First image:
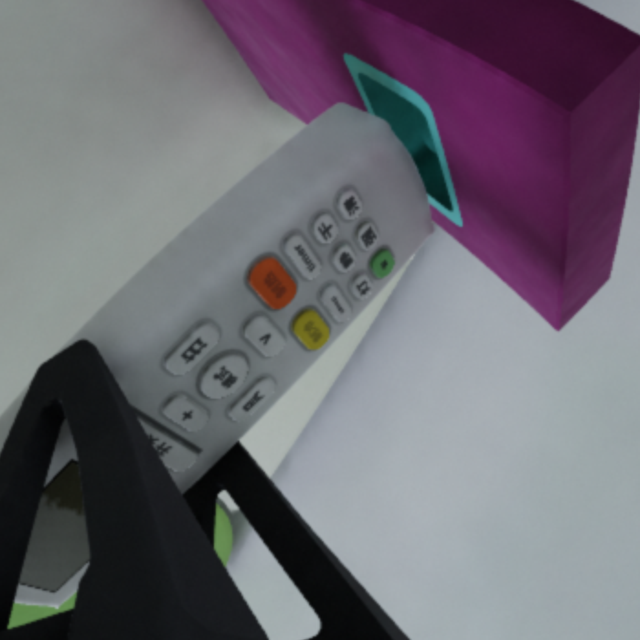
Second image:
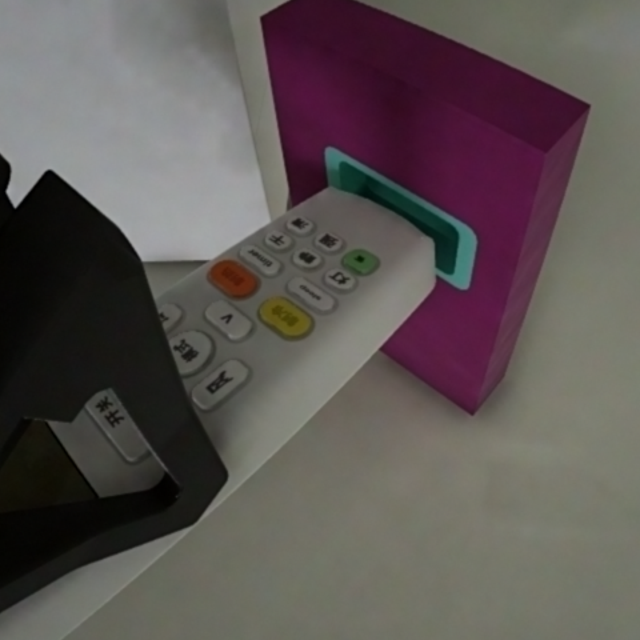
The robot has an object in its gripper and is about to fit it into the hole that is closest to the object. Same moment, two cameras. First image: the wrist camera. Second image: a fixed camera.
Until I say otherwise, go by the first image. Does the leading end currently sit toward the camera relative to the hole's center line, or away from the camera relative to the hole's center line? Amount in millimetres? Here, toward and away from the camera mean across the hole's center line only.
Away, 1 mm

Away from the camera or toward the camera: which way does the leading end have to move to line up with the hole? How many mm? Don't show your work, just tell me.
Toward, 1 mm

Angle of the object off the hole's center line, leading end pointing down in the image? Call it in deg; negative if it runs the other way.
-1

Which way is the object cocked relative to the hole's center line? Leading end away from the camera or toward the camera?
Away

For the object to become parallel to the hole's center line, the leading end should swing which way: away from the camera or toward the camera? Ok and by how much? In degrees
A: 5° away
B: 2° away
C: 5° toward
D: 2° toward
C

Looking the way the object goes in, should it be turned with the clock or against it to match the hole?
With it
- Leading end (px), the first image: [396, 161]
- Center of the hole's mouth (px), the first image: [409, 145]
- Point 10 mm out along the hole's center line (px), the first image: [380, 171]
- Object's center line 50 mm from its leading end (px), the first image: [249, 303]
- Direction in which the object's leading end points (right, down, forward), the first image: [0.71, -0.70, -0.10]
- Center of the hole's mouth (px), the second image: [396, 217]
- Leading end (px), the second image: [387, 230]
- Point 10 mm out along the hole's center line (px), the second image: [373, 239]
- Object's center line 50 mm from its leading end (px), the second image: [249, 340]
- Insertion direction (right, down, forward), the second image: [0.63, -0.64, 0.44]
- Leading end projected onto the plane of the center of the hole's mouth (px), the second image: [399, 219]
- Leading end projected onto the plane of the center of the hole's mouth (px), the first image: [410, 148]

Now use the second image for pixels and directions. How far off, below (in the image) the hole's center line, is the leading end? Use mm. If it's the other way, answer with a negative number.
1

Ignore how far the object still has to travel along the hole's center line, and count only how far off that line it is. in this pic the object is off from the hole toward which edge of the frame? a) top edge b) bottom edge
b
